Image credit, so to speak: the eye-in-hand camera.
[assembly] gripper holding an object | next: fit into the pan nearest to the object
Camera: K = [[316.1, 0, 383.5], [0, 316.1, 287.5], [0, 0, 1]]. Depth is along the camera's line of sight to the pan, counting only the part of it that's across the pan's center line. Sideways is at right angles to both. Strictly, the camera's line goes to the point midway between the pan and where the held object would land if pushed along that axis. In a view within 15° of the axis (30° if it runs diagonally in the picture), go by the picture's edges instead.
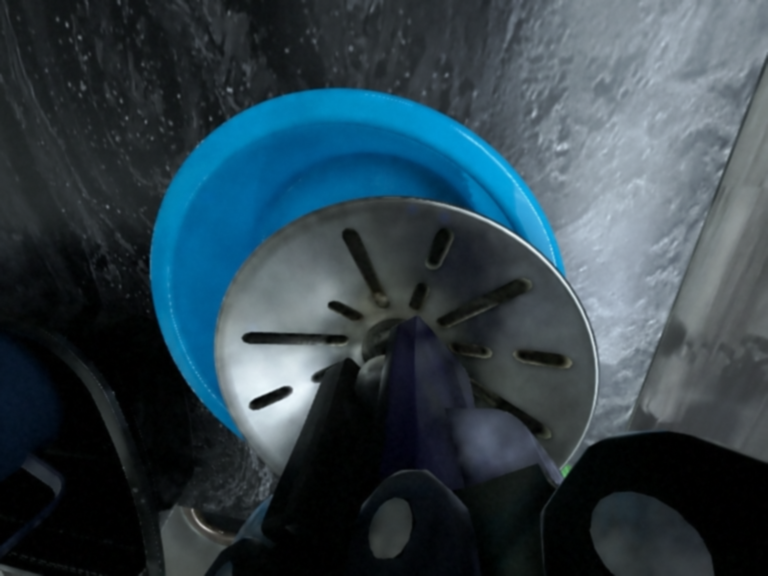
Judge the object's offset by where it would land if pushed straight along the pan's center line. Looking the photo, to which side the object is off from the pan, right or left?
Right
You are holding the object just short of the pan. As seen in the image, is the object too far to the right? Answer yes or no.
Yes
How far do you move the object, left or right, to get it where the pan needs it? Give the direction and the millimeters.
17.8 mm left
